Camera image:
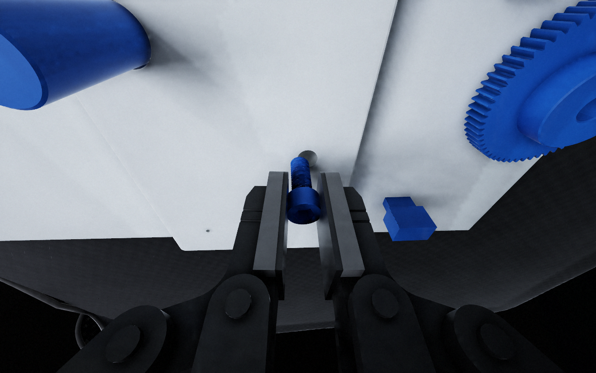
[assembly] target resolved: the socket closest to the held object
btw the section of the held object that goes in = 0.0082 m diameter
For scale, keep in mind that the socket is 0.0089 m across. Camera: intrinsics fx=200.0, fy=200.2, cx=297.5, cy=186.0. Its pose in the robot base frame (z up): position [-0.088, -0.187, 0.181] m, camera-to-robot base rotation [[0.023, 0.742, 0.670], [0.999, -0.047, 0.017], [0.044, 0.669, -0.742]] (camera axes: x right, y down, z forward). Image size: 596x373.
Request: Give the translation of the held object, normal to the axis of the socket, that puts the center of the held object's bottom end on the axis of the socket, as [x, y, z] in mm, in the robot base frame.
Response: [-1.0, 3.7, 0.0]
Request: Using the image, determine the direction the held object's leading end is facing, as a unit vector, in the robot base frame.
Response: [-0.08, -0.01, -1.00]
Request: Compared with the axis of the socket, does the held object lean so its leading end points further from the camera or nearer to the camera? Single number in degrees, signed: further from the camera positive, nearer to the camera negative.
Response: -5
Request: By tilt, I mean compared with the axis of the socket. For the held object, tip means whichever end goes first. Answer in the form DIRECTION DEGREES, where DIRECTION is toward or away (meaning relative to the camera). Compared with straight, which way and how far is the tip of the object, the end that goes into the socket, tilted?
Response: toward 5
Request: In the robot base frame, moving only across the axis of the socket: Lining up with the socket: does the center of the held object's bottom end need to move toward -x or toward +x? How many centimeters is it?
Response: 0.10 cm -x
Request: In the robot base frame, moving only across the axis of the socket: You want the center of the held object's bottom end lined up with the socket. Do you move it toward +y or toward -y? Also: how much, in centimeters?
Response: 0.37 cm +y
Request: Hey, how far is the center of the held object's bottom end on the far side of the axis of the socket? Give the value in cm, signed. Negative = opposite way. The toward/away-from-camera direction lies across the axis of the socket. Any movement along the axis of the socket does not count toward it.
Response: 0.07
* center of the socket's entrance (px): x=307, y=159
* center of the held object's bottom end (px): x=299, y=163
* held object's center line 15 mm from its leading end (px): x=301, y=187
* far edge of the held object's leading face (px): x=300, y=170
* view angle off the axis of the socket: 35°
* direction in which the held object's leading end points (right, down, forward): [-0.05, -0.73, 0.69]
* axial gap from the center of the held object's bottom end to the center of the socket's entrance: 0.17 cm
